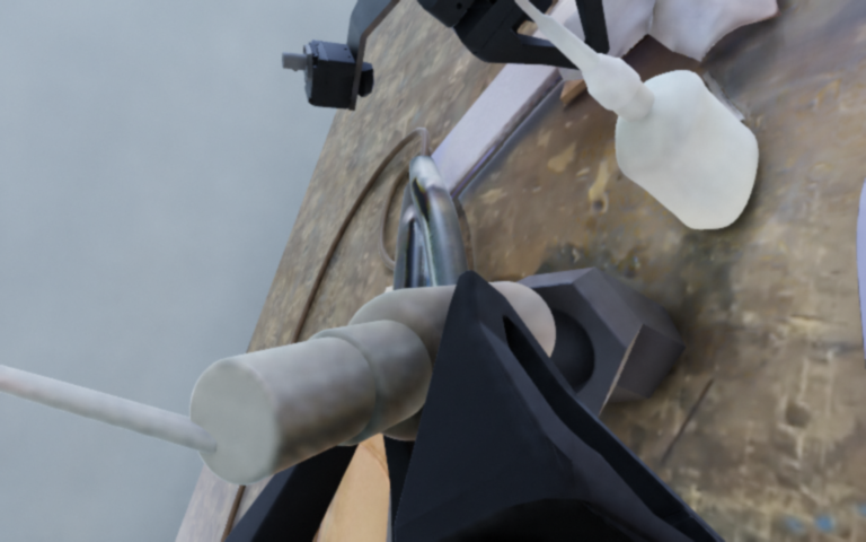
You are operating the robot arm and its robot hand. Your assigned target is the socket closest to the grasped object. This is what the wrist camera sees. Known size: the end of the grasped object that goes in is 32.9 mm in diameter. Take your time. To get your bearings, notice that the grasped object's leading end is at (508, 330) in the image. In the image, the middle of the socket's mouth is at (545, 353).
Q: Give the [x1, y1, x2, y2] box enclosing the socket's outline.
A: [500, 306, 594, 400]

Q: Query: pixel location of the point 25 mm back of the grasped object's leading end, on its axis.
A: (480, 339)

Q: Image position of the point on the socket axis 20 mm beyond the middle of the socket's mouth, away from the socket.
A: (525, 372)

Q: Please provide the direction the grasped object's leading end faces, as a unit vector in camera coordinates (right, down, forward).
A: [0.45, 0.00, 0.89]

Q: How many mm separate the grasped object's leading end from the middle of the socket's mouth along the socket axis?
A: 11.6 mm

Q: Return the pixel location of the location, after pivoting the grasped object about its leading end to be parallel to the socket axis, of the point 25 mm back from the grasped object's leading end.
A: (476, 352)

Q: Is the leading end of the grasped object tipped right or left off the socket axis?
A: left

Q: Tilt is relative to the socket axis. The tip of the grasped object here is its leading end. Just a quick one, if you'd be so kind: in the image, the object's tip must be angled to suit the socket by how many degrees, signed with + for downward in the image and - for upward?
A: -9°

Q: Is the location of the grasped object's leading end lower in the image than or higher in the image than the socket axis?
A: higher

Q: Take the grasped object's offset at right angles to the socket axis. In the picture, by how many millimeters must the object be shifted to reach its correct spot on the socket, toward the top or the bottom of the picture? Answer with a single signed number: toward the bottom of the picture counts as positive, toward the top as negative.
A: +10.0 mm
